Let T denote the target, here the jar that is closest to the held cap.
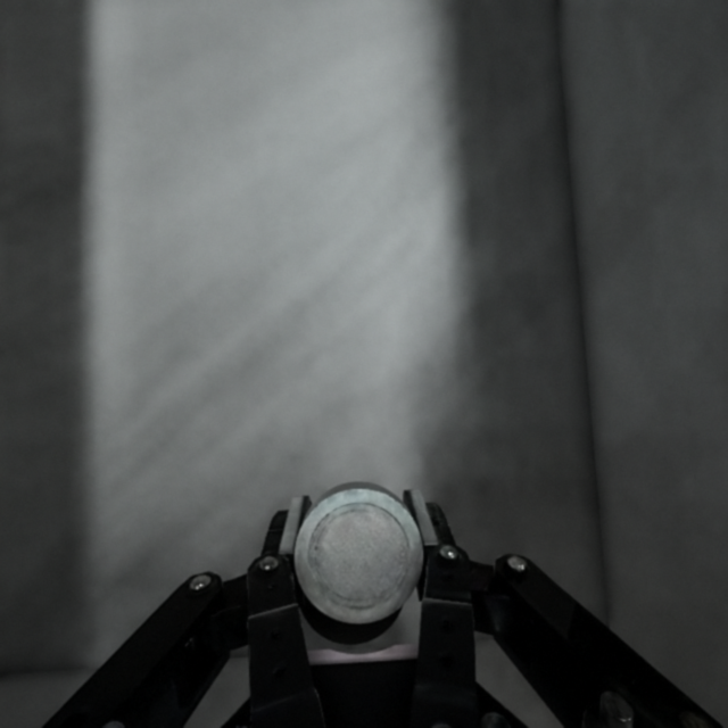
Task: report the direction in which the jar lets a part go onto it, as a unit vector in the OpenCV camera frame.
[-0.05, 0.08, 1.00]
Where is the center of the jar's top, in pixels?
[351, 587]
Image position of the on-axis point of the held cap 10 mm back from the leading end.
[359, 552]
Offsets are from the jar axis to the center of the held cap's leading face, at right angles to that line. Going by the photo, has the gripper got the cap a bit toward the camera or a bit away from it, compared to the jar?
A bit toward the camera, 20.4 mm.
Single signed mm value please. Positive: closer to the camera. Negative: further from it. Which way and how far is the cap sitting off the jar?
20.4
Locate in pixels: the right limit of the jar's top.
[406, 582]
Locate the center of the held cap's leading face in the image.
[358, 542]
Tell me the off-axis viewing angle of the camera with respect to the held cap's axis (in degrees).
18
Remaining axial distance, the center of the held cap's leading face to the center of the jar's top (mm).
13.4 mm
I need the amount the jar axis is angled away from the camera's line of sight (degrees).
23
